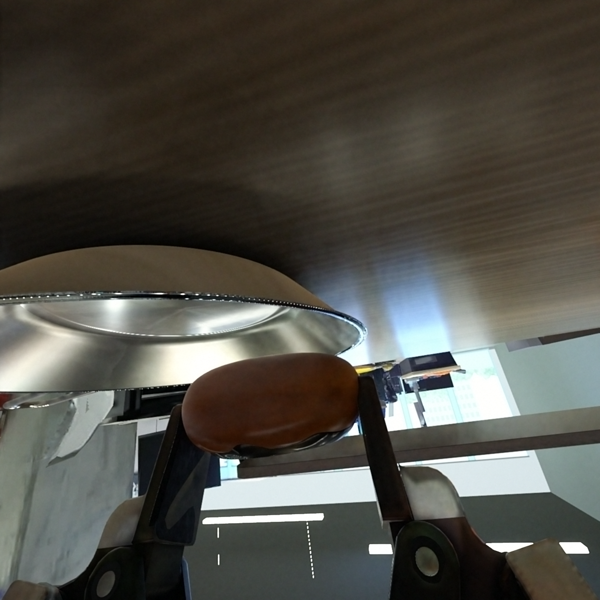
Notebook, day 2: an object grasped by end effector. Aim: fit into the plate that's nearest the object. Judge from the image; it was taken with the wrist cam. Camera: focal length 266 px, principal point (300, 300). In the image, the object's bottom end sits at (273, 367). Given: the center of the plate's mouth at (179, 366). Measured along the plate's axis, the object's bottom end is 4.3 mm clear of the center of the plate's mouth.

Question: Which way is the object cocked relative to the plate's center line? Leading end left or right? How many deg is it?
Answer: 0°

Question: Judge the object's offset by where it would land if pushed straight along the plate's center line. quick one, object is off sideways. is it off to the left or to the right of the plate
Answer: to the right

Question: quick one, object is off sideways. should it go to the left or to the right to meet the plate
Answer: to the left

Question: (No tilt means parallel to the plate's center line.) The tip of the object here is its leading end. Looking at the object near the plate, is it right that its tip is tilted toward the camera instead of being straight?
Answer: No

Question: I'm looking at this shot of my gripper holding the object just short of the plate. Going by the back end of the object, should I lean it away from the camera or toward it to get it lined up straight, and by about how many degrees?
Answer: Away from the camera, 2°
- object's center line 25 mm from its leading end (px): (280, 439)
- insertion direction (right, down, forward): [-0.13, -0.93, 0.35]
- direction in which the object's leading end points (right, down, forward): [-0.14, -0.91, 0.39]
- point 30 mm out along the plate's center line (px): (176, 459)
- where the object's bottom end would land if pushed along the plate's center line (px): (272, 356)
